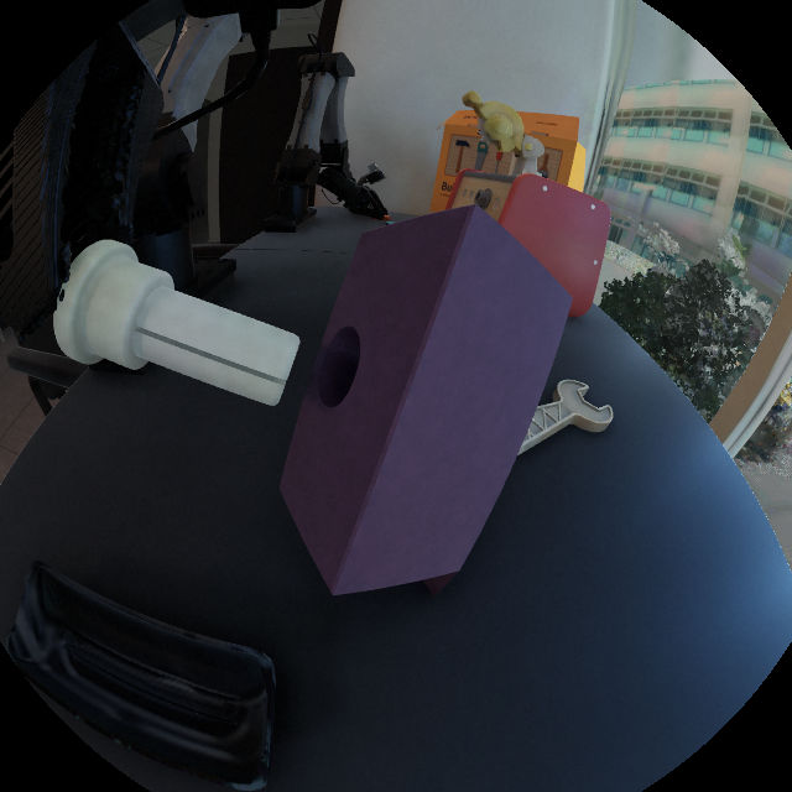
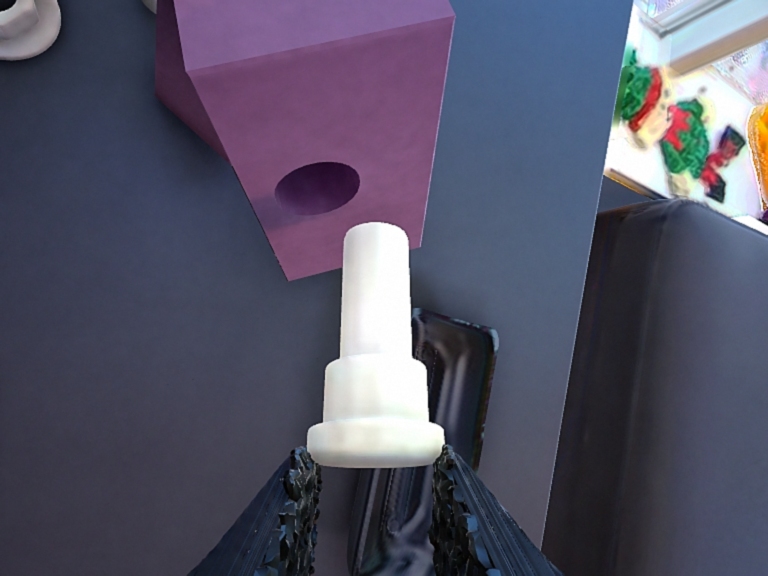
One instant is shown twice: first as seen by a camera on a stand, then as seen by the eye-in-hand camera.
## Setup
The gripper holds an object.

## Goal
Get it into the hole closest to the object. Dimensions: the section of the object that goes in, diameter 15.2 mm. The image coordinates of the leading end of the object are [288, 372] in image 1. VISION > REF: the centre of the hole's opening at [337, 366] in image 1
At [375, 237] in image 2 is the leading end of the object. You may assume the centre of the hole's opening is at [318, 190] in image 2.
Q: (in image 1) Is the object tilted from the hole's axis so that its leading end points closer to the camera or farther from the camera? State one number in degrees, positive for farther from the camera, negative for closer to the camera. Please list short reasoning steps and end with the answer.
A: If it were straight, the object would be seen about 73° from end-on
It's seen about 88° from end-on
Its rear end leans 88 - 73 = 15° farther from the camera, so its leading end points closer to the camera
So: -15

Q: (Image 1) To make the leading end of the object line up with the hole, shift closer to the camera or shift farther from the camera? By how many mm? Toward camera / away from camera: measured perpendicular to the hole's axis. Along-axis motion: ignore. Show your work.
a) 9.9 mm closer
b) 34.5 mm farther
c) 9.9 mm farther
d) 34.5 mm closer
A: Image 1: leading end at [288, 372], hole at [337, 366]
Image 2: leading end at [375, 237], hole at [318, 190]
Let g be the gap along the axis, d the offset away from image 1's camera, and s the offset downward in image 1
s ≈ 4.0 mm
In image 1 it looks 9.3 mm out along the axis: 0.91 g + 0.42 d - 0.01 s = 9.3
In image 2 it looks 10.3 mm across the axis (right is positive): -0.99 d + 0.12 s = 10.3
Solving: g = 14.8 mm, d = -9.9 mm
So: c

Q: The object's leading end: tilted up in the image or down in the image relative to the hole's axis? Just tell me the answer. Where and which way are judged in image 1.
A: Down

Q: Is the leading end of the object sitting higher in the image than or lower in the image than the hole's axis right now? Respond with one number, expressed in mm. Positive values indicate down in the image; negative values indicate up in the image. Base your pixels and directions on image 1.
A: +4.0
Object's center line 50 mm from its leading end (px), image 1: [90, 298]
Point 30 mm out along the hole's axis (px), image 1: [219, 333]
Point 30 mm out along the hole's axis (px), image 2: [348, 302]
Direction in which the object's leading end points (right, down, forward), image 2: [-0.01, -0.90, 0.43]
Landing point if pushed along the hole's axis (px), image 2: [359, 186]
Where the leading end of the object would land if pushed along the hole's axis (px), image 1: [350, 387]

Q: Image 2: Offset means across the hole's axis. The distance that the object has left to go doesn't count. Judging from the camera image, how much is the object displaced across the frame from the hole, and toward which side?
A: 10.1 mm toward the right

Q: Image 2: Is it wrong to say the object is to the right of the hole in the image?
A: No

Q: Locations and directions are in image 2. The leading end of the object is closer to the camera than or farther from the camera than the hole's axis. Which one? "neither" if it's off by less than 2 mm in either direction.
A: Farther
